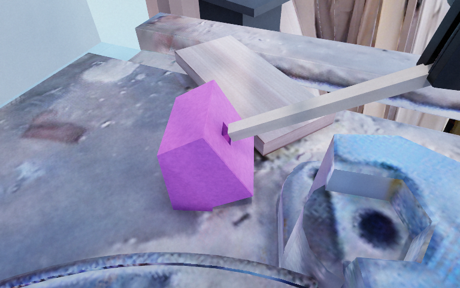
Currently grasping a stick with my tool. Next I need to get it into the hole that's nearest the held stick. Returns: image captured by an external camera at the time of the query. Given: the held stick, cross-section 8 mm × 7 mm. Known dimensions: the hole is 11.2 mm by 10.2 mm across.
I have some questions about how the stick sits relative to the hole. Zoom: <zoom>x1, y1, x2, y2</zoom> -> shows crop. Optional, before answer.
<zoom>180, 90, 280, 190</zoom>
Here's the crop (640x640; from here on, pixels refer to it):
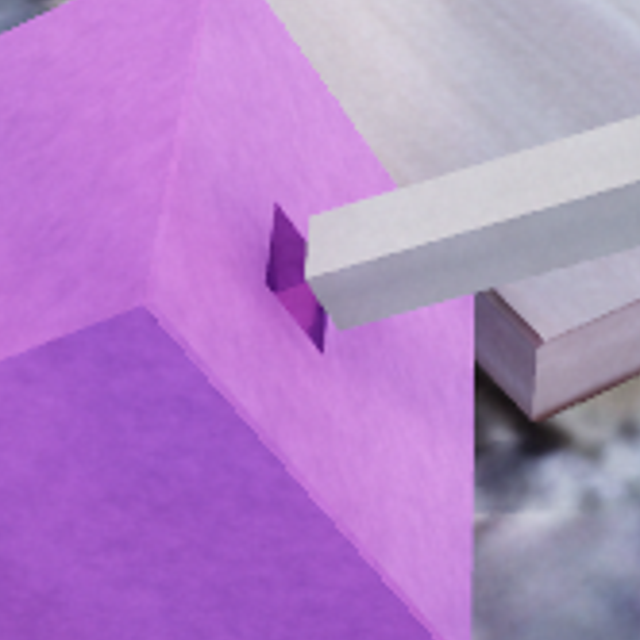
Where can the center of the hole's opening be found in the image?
(299, 277)
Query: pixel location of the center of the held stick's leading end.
(324, 273)
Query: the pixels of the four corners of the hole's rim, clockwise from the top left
(275, 200), (330, 272), (323, 355), (265, 283)
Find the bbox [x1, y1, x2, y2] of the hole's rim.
[265, 200, 330, 355]
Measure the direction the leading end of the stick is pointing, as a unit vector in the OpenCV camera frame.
[-0.91, 0.26, 0.33]
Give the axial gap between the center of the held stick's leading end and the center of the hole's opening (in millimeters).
4.5
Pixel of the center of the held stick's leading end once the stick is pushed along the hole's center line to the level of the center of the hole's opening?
(280, 290)
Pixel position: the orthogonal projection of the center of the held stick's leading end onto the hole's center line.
(341, 261)
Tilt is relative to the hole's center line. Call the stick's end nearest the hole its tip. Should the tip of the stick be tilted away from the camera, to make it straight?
Yes
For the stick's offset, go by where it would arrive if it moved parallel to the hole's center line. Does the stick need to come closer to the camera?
No.
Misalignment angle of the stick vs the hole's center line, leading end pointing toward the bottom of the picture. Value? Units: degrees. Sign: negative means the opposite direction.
-4
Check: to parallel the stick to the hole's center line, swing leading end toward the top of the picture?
no
